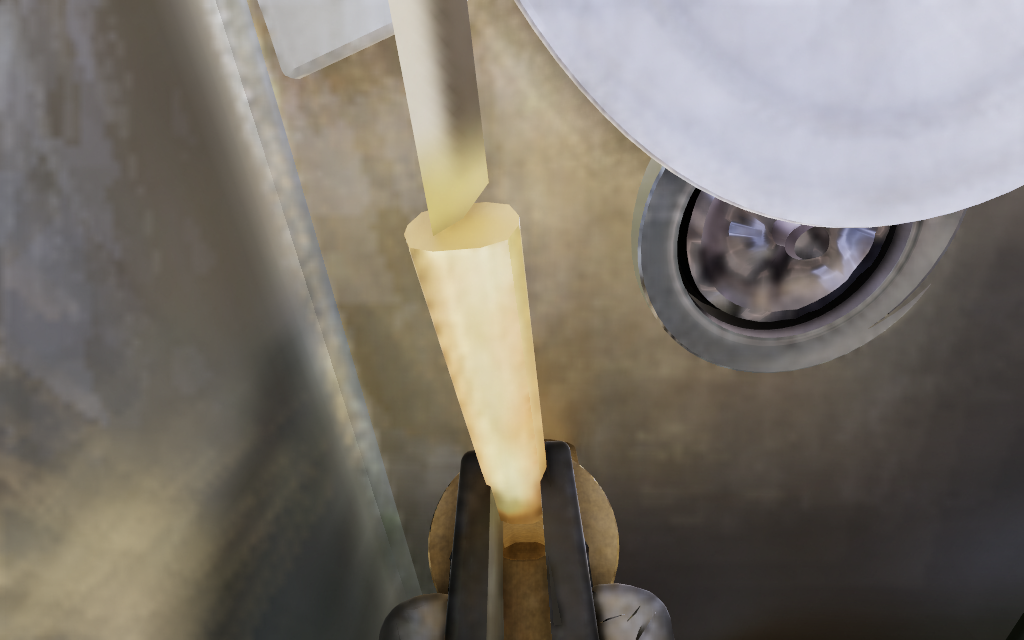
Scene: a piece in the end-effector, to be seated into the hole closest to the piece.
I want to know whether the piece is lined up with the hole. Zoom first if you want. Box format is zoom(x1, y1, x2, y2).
zoom(430, 380, 660, 610)
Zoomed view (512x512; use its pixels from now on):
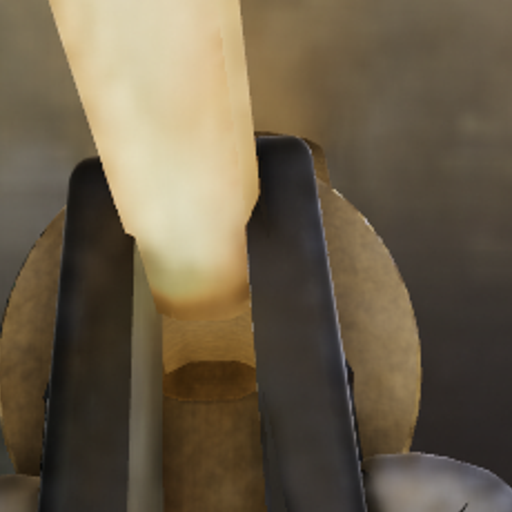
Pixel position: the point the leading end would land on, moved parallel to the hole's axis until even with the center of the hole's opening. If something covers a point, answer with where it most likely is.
(208, 300)
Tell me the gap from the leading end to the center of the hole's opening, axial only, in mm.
8 mm
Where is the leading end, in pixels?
(204, 269)
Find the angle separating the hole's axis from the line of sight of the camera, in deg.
20°
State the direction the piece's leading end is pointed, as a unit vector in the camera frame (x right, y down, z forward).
[0.09, 0.73, 0.68]
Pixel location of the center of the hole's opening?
(204, 335)
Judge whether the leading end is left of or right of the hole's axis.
Right
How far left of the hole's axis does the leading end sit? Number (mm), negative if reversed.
-1
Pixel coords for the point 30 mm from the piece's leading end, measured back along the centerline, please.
(177, 105)
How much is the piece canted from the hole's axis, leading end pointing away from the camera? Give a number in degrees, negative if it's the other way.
-1
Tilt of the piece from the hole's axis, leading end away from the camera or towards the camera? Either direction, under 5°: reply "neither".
neither
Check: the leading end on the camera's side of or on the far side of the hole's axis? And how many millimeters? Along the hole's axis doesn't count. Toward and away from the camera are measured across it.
Far side, 3 mm
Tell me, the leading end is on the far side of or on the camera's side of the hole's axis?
Far side
